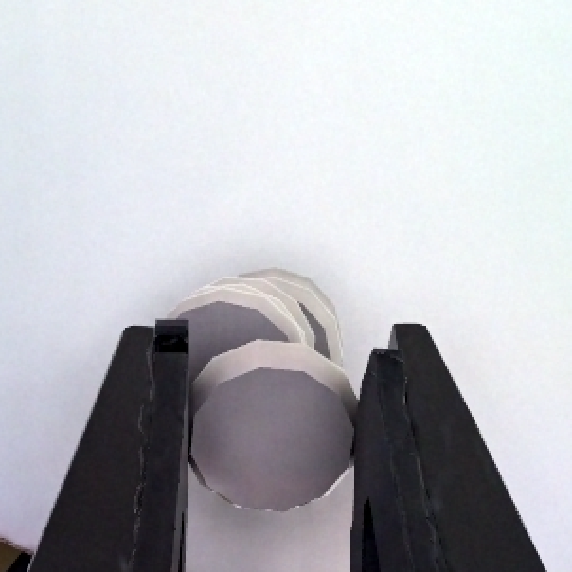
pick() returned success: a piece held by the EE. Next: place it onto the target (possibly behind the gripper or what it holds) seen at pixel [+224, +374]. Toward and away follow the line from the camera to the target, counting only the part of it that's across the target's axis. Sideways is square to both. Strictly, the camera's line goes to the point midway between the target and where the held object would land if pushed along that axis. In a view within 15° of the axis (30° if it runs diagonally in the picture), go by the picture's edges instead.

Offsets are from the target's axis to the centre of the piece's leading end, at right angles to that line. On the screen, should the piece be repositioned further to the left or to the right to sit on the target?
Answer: It should be repositioned further to the left.
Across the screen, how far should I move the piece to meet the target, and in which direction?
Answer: 6 mm to the left
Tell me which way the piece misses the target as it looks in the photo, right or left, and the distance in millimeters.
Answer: Right, 6 millimeters
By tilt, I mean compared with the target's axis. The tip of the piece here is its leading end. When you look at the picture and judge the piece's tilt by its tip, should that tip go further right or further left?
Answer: The tip should go further right.
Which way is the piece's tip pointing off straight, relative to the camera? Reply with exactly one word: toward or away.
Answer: toward
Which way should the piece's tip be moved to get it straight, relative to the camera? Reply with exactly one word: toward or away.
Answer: away
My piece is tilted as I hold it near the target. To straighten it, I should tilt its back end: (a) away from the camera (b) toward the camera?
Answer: b
